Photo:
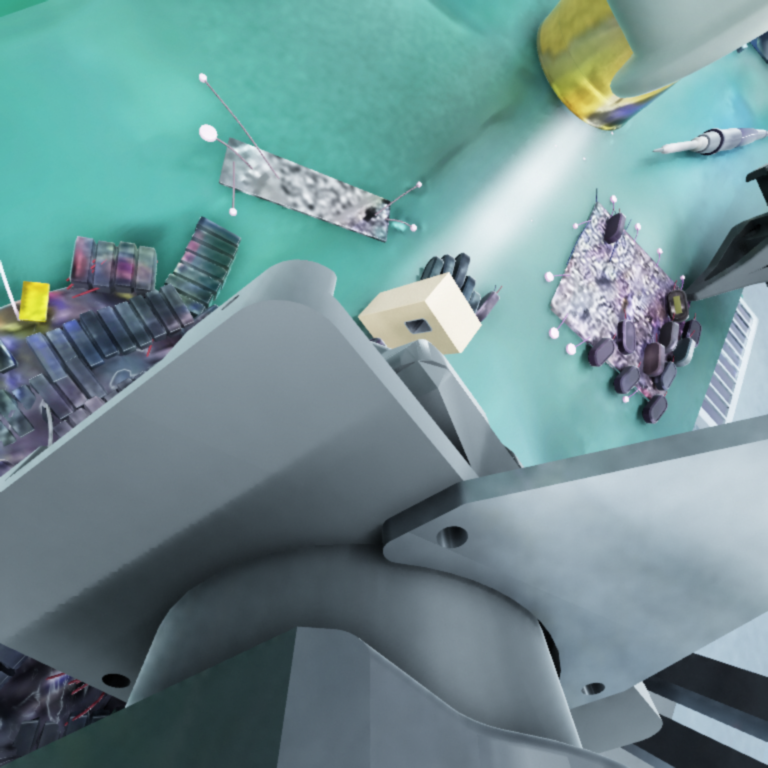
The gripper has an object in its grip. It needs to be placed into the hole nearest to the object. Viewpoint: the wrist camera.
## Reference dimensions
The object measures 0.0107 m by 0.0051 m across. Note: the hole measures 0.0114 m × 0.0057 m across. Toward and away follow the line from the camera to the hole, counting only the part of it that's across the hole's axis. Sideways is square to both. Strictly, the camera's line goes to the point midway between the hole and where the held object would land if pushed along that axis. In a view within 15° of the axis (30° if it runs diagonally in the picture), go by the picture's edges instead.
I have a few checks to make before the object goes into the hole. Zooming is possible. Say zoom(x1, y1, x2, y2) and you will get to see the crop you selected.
zoom(350, 250, 450, 350)
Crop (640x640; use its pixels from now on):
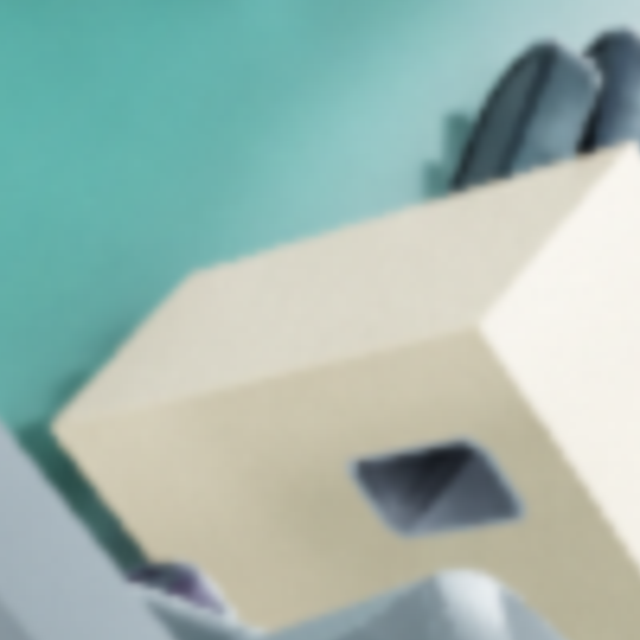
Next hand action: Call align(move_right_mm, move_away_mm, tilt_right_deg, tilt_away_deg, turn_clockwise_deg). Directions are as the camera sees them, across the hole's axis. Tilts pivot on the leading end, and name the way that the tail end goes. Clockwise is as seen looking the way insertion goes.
align(7.2, 3.2, -1, -1, 1)
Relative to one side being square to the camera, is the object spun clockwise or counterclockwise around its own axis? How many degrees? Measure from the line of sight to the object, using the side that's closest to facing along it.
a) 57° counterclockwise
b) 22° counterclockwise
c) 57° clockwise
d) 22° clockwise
d
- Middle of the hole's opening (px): [435, 489]
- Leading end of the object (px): [189, 586]
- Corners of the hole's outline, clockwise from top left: [347, 464], [473, 439], [526, 516], [398, 536]
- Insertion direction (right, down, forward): [0.56, -0.70, 0.43]
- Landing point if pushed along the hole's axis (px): [361, 385]
